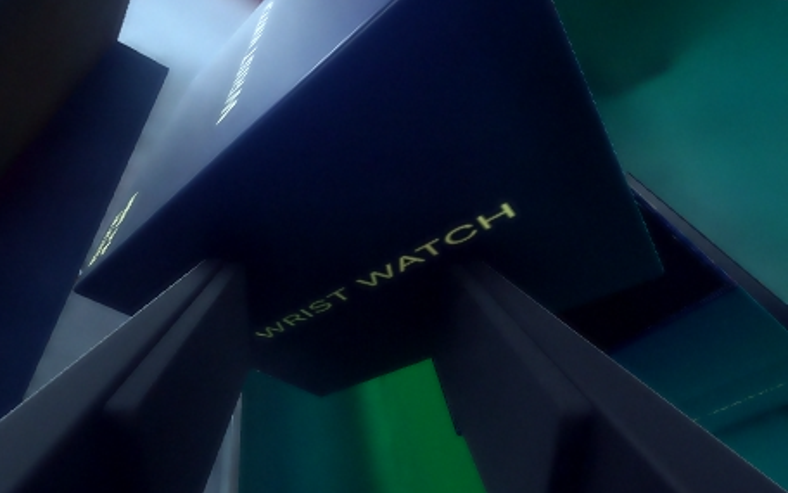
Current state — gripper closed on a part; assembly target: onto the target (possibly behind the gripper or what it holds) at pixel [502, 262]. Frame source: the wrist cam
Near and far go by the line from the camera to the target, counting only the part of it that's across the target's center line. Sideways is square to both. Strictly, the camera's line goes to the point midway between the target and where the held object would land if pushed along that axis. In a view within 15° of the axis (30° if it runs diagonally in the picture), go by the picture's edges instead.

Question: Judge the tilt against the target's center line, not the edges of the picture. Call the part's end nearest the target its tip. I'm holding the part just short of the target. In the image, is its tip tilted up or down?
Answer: Down
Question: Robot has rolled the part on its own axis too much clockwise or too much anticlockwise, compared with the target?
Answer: clockwise
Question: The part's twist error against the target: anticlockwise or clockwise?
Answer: The twist error is clockwise.
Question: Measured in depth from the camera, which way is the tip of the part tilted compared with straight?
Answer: Away from the camera
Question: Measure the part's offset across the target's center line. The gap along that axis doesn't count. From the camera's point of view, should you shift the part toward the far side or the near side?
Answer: The near side
